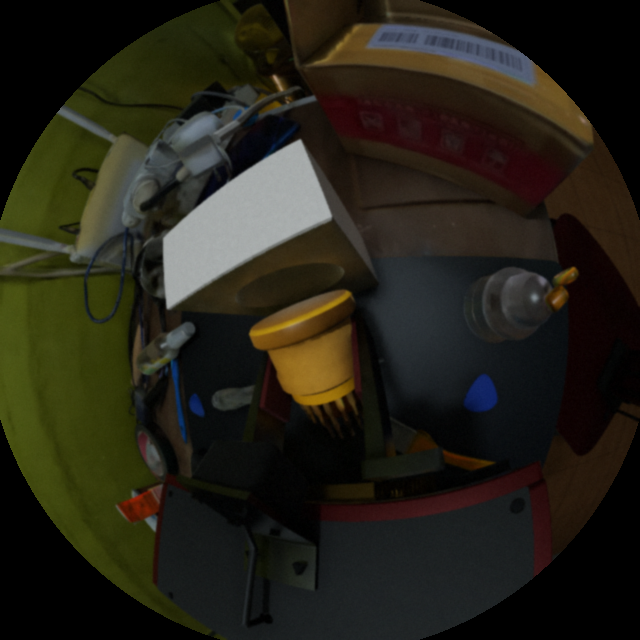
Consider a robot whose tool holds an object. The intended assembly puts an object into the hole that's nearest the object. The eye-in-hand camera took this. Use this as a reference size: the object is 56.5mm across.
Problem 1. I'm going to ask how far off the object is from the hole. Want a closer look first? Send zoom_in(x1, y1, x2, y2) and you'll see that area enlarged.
zoom_in(160, 210, 460, 510)
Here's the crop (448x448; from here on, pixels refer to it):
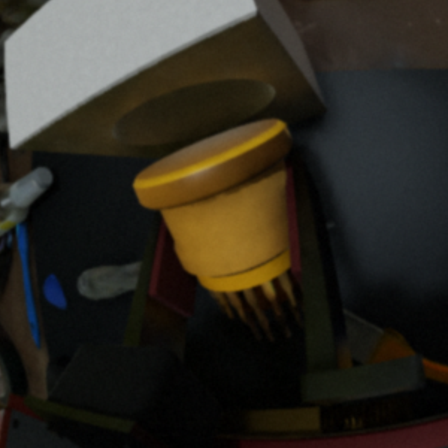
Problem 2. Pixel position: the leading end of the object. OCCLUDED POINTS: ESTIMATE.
(206, 146)
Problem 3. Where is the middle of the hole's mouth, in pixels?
(194, 117)
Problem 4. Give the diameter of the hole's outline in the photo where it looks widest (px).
168
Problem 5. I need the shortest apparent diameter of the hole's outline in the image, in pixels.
51
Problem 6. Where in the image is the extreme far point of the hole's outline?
(200, 136)
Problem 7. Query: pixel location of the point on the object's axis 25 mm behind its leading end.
(232, 211)
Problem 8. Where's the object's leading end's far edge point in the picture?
(201, 140)
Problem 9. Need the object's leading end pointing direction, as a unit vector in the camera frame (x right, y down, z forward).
[-0.36, -0.91, -0.20]
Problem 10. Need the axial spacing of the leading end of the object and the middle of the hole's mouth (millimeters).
11.5
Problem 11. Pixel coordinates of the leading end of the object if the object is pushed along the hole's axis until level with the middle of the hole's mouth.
(197, 115)
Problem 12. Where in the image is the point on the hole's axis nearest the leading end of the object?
(203, 148)
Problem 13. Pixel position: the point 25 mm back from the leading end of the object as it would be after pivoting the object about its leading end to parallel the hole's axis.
(225, 217)
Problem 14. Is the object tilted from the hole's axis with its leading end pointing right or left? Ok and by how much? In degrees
7 degrees left
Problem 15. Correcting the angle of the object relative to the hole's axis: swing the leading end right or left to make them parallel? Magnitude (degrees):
7 degrees right
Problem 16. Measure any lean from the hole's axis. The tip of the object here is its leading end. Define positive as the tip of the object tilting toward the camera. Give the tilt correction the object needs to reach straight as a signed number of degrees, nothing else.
-19
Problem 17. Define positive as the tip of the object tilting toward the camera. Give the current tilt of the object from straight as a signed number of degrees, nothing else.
19
